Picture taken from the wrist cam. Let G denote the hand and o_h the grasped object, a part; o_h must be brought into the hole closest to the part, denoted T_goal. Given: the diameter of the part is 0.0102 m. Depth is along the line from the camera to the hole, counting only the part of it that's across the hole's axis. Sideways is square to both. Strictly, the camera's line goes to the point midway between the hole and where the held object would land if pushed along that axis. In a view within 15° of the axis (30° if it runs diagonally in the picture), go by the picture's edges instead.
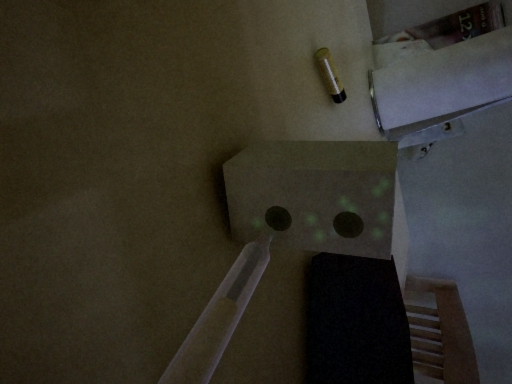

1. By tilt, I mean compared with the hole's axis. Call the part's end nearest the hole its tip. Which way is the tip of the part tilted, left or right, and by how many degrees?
Left, 3 degrees

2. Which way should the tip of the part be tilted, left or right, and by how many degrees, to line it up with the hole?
Right, 3 degrees
